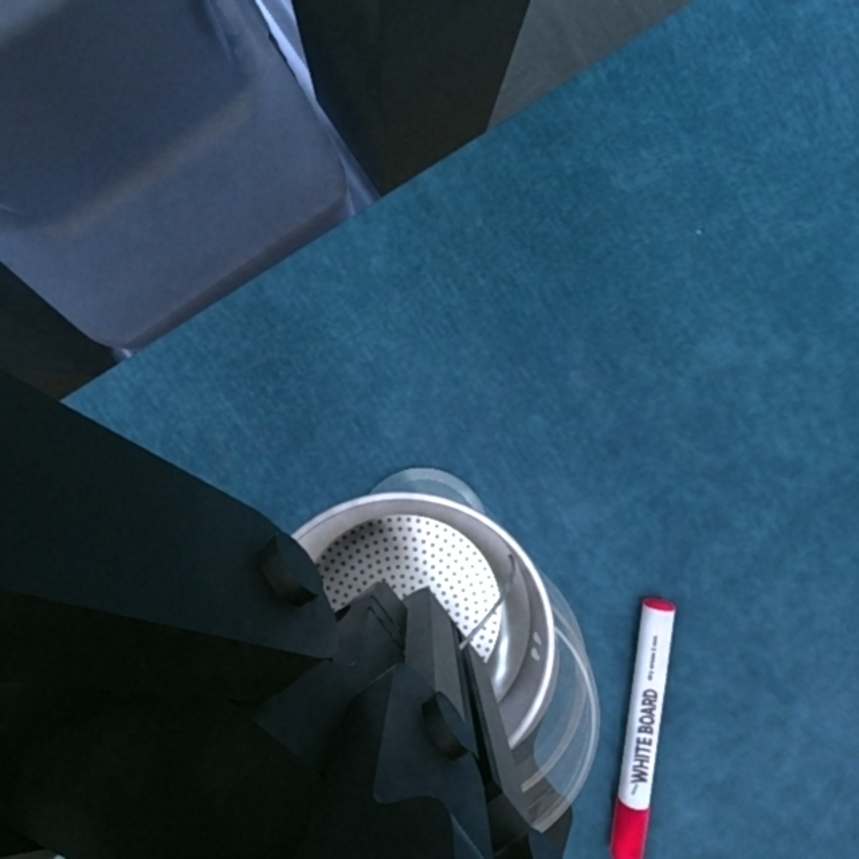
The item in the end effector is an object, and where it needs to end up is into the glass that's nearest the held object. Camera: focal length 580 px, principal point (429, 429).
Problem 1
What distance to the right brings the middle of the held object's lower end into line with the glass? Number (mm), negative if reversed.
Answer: 8.4
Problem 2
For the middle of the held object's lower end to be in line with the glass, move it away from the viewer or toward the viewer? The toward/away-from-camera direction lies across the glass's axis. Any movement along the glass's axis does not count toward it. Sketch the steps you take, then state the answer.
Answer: Leading end at (400, 613), glass at (459, 726)
Gap along the axis ≈ 13.0 mm
Pushed straight in, it lands at (399, 591)
Its miss has a component of 143.1 px toward the viewer
Scale that way ≈ 4.62 px/mm
Offset = 143.1 / 4.62 = 31.0 mm
Answer: Away
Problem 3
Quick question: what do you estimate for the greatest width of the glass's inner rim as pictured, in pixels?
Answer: 260
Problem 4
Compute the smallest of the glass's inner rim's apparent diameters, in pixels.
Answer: 249
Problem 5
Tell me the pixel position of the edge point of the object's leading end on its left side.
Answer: (288, 631)
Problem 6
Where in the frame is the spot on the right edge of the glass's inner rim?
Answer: (586, 704)
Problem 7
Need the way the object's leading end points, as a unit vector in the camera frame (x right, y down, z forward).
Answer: [-0.06, -0.06, 1.00]
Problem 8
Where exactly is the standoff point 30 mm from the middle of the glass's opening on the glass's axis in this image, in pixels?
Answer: (480, 829)
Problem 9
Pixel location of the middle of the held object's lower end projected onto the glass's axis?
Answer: (467, 764)
